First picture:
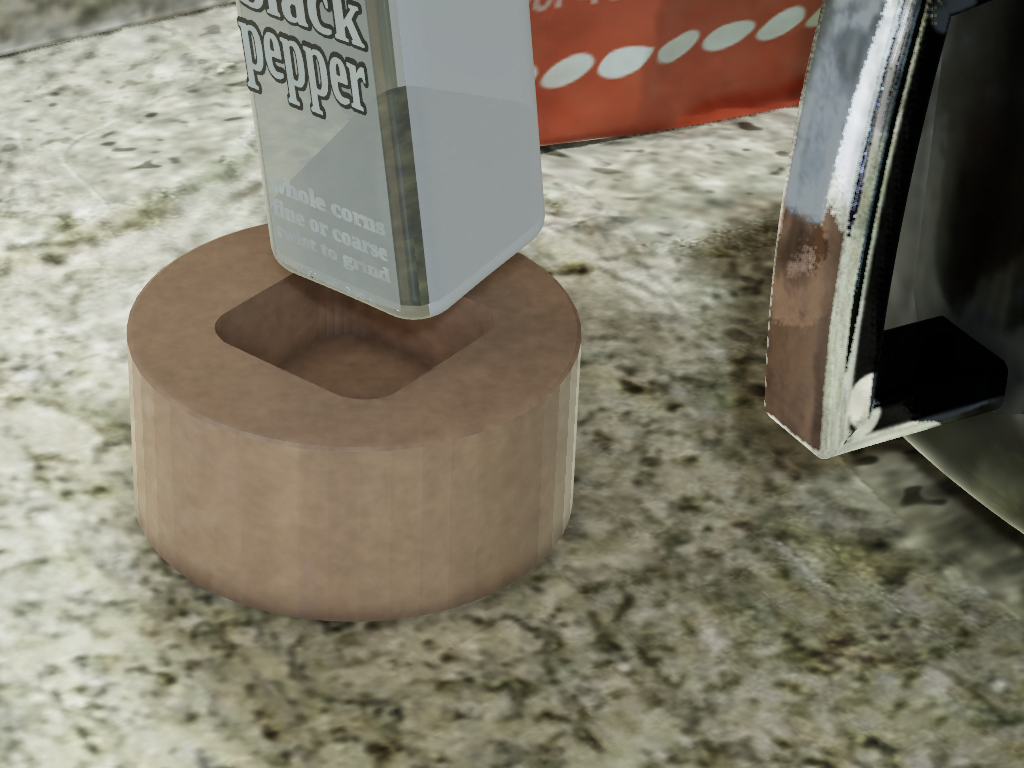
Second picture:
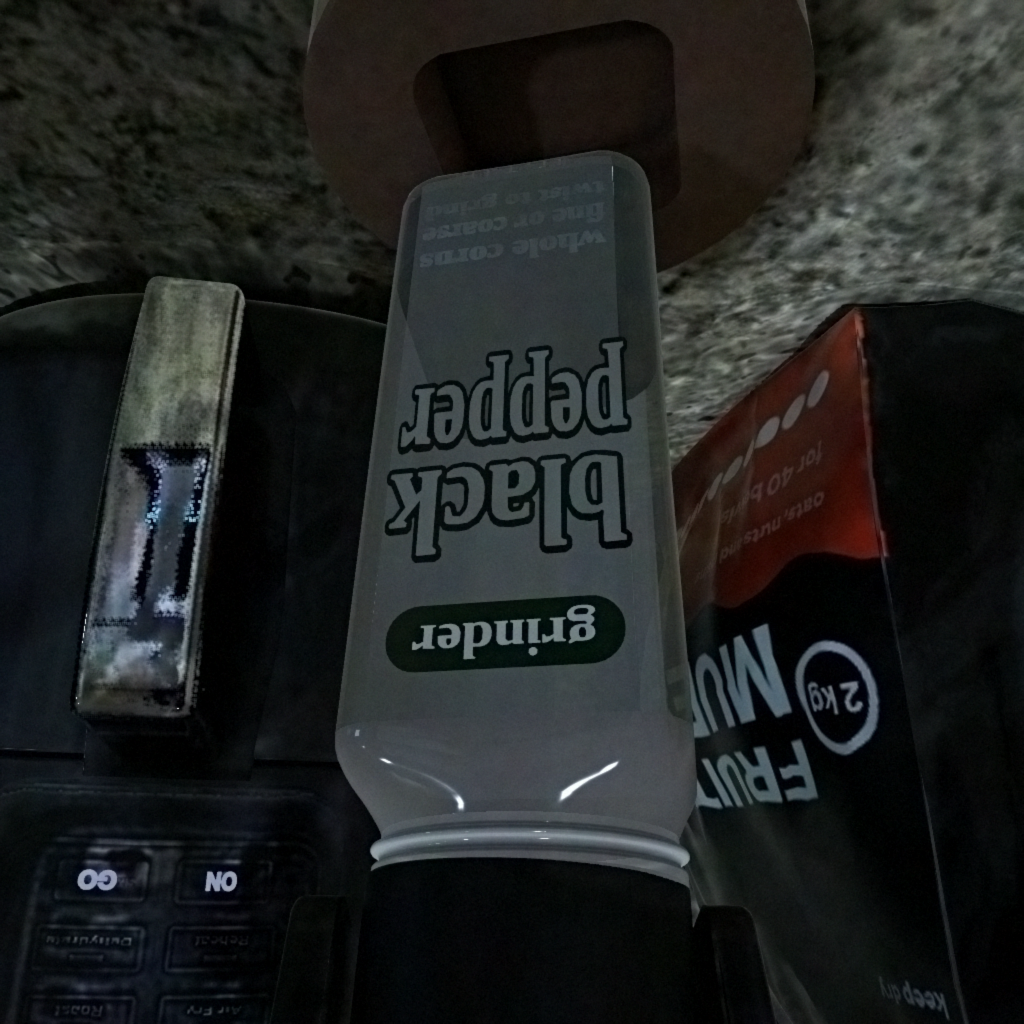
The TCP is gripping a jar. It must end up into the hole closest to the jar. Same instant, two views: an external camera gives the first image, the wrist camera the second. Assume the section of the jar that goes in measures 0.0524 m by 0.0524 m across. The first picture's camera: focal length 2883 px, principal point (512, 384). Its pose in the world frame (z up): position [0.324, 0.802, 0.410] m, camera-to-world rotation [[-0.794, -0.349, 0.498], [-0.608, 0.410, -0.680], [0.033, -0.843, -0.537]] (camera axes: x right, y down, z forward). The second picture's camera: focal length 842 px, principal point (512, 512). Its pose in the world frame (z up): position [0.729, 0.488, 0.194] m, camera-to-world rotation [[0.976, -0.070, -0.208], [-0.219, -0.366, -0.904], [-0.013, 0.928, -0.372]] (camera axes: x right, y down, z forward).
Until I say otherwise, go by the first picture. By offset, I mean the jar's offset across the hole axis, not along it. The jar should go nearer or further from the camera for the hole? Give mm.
Nearer, 6.0 mm.
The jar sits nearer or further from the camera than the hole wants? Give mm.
Further, 6.0 mm.
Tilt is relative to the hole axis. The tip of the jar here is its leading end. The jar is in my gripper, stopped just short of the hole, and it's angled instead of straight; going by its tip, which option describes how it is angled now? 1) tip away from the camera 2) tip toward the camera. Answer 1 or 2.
1
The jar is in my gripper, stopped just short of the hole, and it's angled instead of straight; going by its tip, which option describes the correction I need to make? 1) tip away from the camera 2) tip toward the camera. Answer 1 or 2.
2
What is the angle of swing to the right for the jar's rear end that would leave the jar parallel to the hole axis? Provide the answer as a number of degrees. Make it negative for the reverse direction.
6.2
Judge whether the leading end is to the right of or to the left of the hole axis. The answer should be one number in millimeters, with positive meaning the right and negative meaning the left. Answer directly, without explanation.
12.8
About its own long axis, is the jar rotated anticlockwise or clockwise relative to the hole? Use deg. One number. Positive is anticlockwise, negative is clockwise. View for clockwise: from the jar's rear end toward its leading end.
-0.9
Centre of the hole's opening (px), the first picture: (355, 323)
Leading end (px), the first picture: (409, 247)
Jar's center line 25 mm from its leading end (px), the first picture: (399, 160)
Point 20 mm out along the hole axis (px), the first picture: (355, 251)
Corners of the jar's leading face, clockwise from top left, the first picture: (265, 265), (396, 166), (552, 228), (423, 333)
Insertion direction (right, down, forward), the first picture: [-0.03, 0.84, 0.54]
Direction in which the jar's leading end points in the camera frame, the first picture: [0.07, 0.78, 0.62]
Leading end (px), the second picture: (539, 250)
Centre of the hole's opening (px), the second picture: (555, 143)
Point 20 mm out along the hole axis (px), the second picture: (555, 215)
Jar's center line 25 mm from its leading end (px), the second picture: (538, 332)
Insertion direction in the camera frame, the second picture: [0.01, -0.93, 0.37]
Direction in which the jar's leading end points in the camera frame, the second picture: [0.03, -0.86, 0.51]
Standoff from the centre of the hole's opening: 17.9 mm
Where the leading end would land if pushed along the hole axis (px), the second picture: (539, 188)
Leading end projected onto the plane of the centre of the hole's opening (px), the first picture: (408, 311)
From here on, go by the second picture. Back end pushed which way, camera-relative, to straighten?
Away from the camera.
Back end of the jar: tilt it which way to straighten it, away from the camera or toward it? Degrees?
Away from the camera, 8.5°
